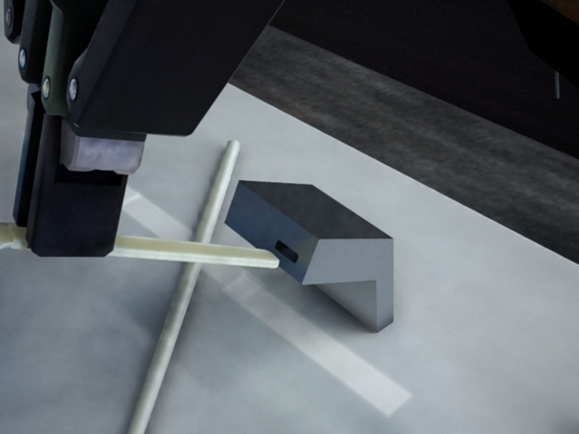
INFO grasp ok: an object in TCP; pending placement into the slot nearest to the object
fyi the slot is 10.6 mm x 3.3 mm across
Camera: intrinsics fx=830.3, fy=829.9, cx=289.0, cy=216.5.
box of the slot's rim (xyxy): [275, 240, 298, 263]
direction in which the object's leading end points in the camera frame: [0.82, 0.10, 0.56]

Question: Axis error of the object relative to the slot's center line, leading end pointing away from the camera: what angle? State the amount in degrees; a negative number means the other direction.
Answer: -10.5
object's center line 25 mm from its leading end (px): (204, 252)
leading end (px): (274, 259)
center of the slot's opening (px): (286, 251)

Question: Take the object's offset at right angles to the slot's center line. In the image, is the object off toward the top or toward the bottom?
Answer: Bottom

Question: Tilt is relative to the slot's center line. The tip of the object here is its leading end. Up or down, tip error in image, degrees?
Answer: Down 5.8°

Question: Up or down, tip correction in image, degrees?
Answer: Up 5.8°
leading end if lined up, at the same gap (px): (277, 251)

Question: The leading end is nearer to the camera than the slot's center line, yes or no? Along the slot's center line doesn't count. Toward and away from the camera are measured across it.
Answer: no

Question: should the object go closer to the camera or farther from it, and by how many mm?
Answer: closer to the camera, 1.2 mm
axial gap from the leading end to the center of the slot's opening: 4.1 mm

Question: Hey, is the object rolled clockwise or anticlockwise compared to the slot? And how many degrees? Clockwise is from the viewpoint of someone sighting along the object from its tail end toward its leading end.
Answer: anticlockwise, 2.0°

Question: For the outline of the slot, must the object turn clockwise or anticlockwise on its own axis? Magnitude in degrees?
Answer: clockwise, 2.0°
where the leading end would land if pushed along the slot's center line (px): (284, 258)
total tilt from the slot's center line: 12.0°
